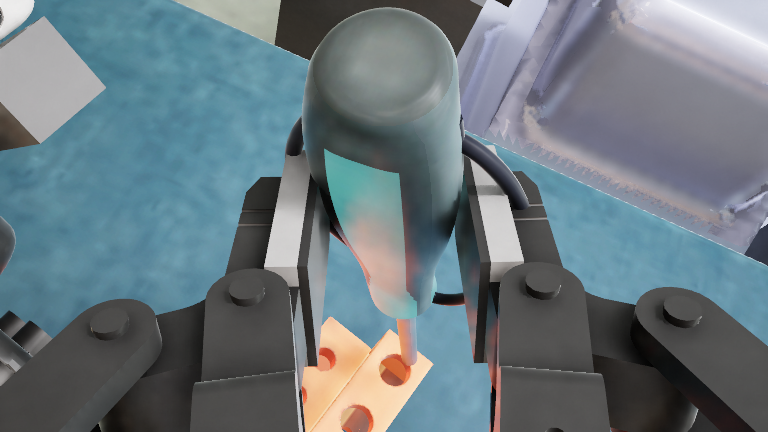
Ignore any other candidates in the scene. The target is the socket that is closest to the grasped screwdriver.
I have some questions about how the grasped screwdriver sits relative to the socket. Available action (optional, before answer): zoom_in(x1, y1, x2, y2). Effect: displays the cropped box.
zoom_in(360, 320, 460, 420)
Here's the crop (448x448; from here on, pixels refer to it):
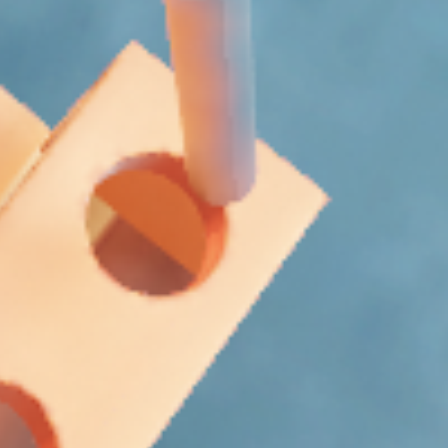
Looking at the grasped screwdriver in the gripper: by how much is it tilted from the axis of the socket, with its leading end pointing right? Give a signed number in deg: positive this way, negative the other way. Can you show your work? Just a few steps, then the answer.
Leading end at (224, 194)
50 mm back along its center line: (211, 40)
If it were straight, that would be at (390, 51)
The difference has a component of 173.9 px left
At about 13.53 px/mm, that's 173.9 / 13.53 = 12.9 mm
Its back end leans asin(12.9 / 50) = 15° that way, so its leading end points right
=> 15
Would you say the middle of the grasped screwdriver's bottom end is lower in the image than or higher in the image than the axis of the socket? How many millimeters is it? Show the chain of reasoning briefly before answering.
Leading end at (224, 194), socket at (156, 223)
Gap along the axis ≈ 11.4 mm
Pushed straight in, it lands at (193, 221)
Its miss has a component of 3.9 px toward the top of the picture
Scale that way ≈ 11.43 px/mm
Offset = 3.9 / 11.43 = 0.3 mm
=> 0.3 mm higher
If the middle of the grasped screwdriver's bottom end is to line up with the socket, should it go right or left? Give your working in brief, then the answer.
Leading end at (224, 194), socket at (156, 223)
Gap along the axis ≈ 11.4 mm
Pushed straight in, it lands at (193, 221)
Its miss has a component of 37.0 px right
Scale that way ≈ 11.16 px/mm
Offset = 37.0 / 11.16 = 3.3 mm
=> left
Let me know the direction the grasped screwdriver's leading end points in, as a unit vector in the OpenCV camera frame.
[0.05, 0.39, 0.92]
